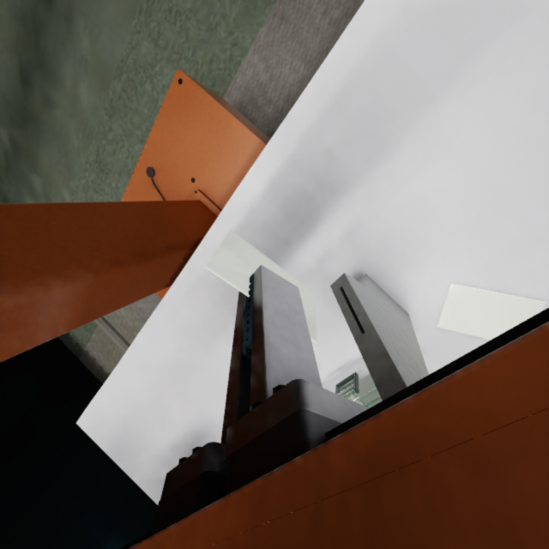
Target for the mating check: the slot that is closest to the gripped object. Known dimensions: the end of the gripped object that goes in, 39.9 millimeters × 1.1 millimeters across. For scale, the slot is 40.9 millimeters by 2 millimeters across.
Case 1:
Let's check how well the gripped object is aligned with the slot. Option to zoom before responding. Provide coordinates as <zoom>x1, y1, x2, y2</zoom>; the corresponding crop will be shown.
<zoom>170, 190, 460, 480</zoom>
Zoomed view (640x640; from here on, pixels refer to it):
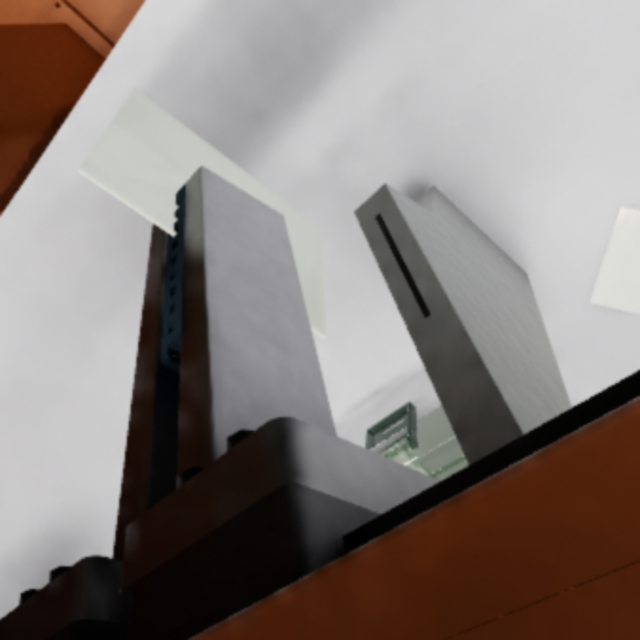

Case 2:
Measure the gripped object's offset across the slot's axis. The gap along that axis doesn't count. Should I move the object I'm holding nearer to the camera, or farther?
I should move it farther.

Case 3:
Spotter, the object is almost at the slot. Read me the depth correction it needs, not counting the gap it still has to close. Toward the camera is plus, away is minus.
-13.0 mm

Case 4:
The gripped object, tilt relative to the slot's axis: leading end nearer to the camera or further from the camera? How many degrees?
13 degrees nearer

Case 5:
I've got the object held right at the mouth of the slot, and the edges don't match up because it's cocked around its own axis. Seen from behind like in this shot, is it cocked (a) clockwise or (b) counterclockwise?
a

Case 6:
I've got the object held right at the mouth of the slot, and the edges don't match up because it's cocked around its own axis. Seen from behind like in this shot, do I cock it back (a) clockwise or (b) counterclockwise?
b

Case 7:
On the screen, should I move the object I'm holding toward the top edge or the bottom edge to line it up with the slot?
top

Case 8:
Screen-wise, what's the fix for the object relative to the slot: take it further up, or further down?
Take it further up on the screen.

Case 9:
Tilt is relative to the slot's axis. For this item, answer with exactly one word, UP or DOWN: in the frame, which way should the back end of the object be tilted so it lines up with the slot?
DOWN

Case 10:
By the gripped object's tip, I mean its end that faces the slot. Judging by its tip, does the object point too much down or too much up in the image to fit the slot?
down
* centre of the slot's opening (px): (400, 261)
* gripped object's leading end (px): (323, 278)
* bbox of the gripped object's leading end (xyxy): [320, 231, 326, 337]
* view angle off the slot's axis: 45 degrees
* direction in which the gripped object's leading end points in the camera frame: [0.78, 0.58, 0.24]
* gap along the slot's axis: 32.9 mm
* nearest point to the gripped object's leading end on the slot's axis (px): (320, 215)
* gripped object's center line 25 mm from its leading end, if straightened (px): (244, 238)
